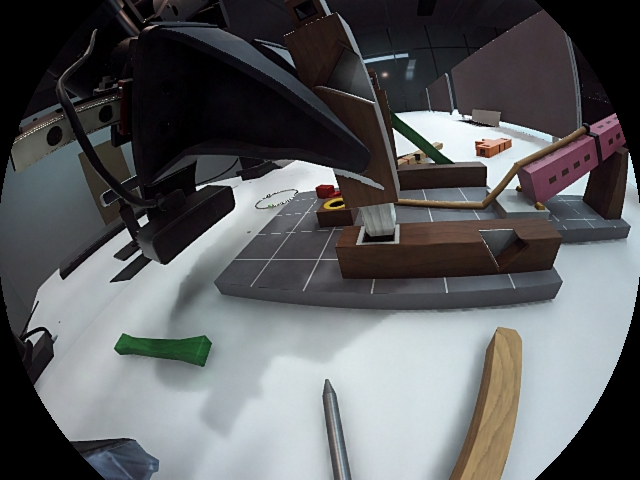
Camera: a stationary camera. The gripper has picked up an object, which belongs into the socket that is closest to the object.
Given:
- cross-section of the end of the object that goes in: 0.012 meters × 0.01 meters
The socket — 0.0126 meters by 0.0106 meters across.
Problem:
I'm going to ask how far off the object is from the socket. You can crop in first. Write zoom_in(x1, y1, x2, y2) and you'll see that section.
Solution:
zoom_in(310, 140, 440, 270)
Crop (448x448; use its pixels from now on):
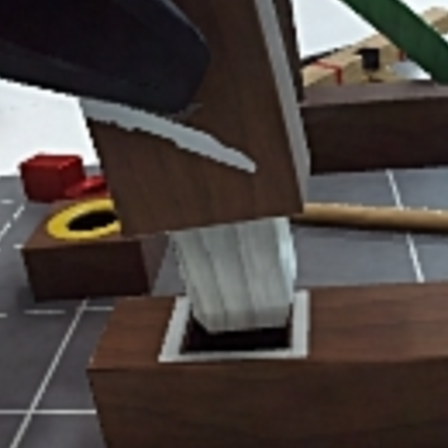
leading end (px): (251, 312)
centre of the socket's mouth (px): (237, 324)
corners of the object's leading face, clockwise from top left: (216, 299), (295, 291), (290, 327), (204, 335)
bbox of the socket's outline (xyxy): [179, 299, 290, 351]
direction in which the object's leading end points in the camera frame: [0.32, 0.83, 0.46]
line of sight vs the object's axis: 60 deg
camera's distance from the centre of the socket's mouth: 9.8 cm
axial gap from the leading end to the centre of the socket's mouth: 2.1 mm
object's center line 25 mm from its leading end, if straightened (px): (224, 117)
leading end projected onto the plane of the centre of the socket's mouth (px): (252, 327)
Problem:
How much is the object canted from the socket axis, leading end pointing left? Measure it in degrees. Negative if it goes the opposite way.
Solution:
-5
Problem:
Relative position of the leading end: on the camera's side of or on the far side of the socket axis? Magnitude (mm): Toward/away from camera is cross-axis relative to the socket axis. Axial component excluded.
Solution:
camera's side, 1.1 mm
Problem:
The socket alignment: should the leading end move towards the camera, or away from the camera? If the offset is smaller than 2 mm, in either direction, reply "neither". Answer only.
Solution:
neither
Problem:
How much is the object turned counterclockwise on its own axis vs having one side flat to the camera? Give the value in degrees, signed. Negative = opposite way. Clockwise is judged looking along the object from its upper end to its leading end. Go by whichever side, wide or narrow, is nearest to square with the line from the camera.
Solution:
-14
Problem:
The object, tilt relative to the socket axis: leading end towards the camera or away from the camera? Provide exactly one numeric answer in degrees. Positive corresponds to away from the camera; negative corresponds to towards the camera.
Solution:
0
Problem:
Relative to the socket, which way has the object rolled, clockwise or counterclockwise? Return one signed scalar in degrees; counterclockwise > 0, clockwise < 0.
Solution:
-3
